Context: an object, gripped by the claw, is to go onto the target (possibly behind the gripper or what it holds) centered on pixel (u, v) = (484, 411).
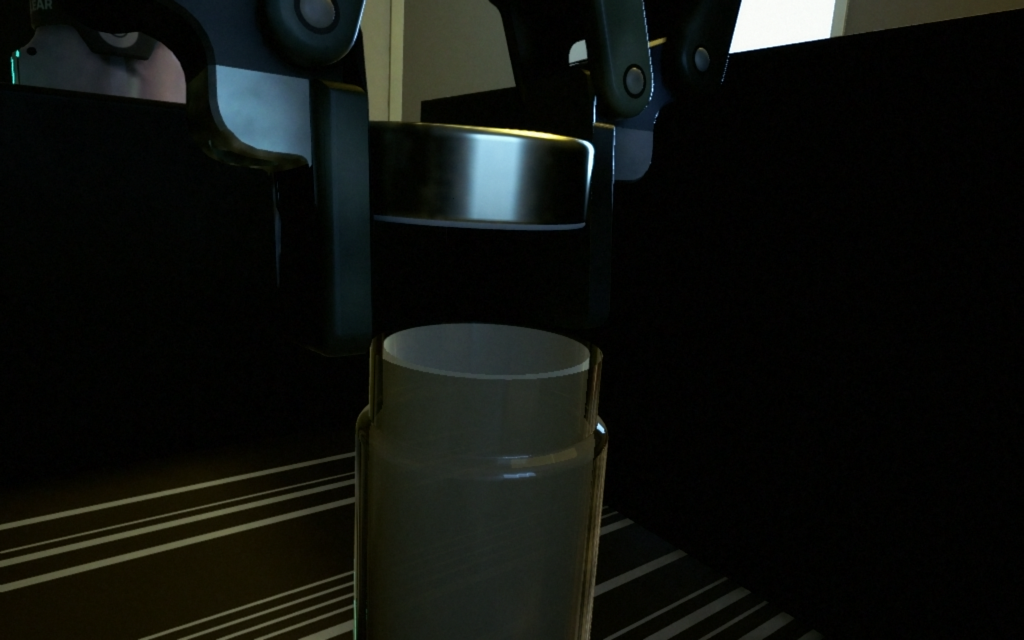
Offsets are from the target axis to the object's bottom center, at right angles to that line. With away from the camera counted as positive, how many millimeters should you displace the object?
-4.7 mm

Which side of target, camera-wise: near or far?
Far.

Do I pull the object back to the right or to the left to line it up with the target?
right
